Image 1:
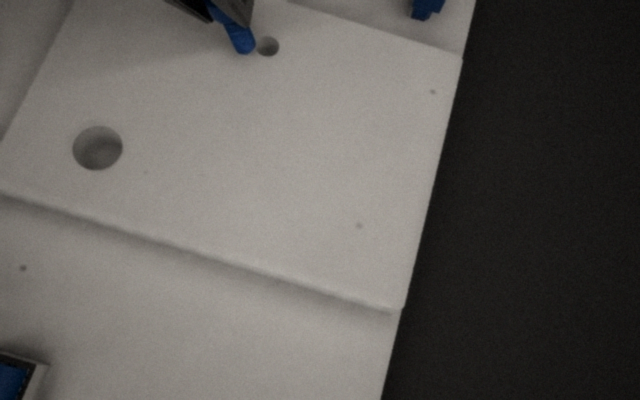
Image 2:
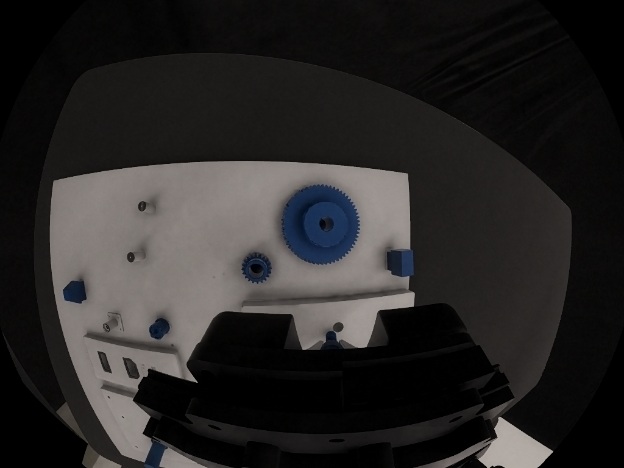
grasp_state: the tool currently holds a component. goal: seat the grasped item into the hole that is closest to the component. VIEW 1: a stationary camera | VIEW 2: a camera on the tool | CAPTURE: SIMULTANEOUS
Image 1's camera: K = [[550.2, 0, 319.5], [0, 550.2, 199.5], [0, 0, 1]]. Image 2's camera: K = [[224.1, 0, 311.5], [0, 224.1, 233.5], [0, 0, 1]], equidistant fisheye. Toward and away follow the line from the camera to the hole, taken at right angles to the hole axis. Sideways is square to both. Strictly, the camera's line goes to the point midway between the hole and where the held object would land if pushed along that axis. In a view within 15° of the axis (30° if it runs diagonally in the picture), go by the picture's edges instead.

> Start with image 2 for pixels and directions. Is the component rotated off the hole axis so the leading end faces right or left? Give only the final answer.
Right
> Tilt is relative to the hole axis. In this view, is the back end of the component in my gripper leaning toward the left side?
Yes
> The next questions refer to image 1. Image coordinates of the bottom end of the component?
(245, 45)
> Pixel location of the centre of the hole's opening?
(267, 46)
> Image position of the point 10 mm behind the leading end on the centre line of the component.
(237, 28)
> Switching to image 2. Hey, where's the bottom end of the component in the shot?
(330, 335)
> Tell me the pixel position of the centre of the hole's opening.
(338, 327)
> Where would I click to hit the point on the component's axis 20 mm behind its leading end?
(331, 347)
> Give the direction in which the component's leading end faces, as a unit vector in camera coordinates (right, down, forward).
[0.06, 0.00, 1.00]
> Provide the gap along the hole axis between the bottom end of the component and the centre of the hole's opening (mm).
3 mm
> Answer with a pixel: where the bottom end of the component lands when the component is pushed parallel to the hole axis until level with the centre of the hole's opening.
(329, 333)
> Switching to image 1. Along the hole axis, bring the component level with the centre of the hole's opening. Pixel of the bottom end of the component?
(245, 50)
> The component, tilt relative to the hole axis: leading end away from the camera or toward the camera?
Toward
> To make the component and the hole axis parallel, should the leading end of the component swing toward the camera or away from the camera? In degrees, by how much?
Away, 5°
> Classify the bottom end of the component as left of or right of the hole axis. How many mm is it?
Left, 8 mm
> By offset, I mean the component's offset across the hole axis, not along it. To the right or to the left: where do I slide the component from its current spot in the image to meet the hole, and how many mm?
To the right, 8 mm
